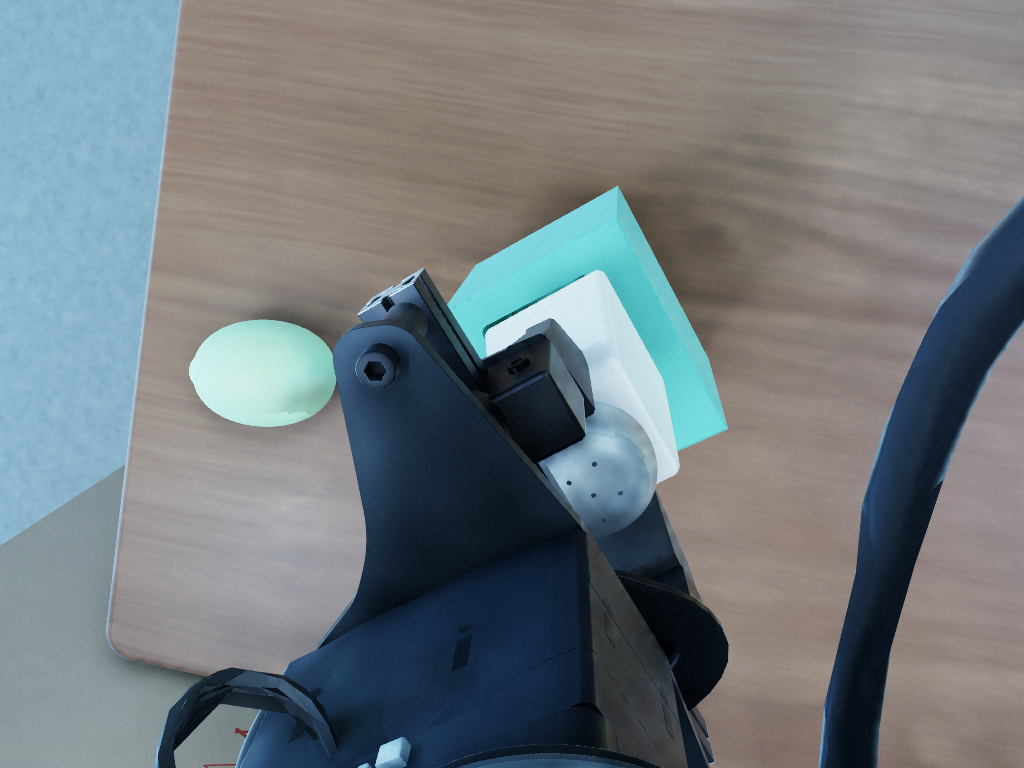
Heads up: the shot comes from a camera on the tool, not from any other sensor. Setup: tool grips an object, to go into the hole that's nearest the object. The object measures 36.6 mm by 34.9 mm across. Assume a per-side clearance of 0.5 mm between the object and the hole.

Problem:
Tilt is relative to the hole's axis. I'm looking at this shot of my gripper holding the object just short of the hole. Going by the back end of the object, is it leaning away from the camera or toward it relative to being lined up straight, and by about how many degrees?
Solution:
Toward the camera, 2°
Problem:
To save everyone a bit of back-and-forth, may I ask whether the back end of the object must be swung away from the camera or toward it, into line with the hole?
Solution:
Away
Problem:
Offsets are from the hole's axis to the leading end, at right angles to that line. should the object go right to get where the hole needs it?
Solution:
no
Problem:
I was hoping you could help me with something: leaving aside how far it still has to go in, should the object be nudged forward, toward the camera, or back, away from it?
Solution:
back
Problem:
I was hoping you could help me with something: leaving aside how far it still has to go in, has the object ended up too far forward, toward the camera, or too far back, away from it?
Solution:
forward
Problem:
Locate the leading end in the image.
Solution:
x=574, y=357
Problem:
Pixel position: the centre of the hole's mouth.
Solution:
x=565, y=356
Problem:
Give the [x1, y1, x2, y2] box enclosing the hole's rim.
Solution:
[479, 271, 651, 434]
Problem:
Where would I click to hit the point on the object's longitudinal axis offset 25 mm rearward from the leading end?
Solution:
x=579, y=393
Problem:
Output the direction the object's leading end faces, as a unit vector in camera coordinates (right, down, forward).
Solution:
[0.03, -0.36, 0.93]
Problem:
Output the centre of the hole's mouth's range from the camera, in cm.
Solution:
22.9 cm
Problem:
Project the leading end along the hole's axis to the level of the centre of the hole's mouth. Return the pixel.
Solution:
x=578, y=336
